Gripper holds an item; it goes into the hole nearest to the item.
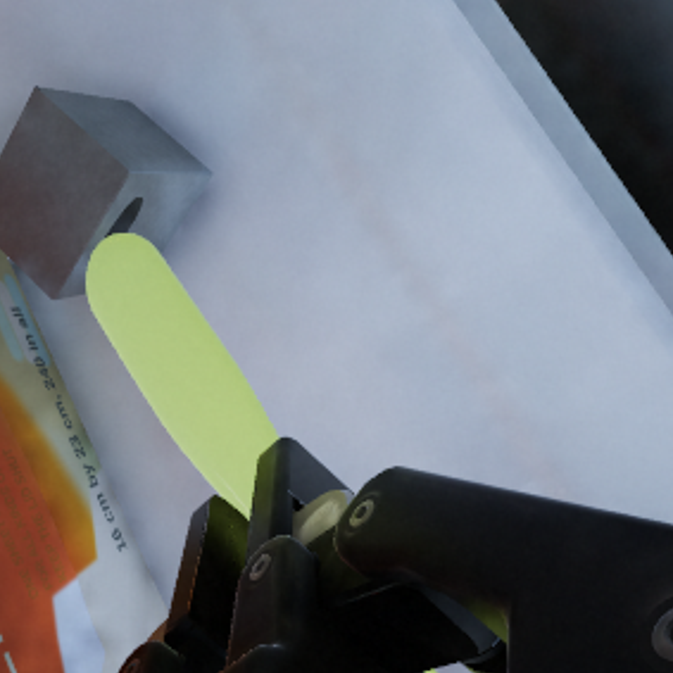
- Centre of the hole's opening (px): (114, 237)
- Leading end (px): (100, 244)
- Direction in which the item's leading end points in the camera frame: [-0.52, -0.80, 0.31]
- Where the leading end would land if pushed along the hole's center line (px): (95, 239)
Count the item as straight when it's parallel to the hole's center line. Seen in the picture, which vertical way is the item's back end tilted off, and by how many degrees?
Down, 12.2°
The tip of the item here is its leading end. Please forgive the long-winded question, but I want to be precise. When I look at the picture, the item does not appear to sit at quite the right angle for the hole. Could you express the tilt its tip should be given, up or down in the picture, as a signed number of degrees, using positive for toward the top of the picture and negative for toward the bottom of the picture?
-12.2°
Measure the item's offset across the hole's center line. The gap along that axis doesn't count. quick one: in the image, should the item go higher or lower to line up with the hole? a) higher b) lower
a
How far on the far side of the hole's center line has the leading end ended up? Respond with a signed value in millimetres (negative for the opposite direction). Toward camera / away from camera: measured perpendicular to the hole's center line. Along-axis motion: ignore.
-7
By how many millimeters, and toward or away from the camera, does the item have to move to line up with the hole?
7 mm away from the camera.
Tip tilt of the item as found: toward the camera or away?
As found, the tip is tilted 5.1° away from the camera.
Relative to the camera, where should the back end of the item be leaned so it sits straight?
Away from the camera
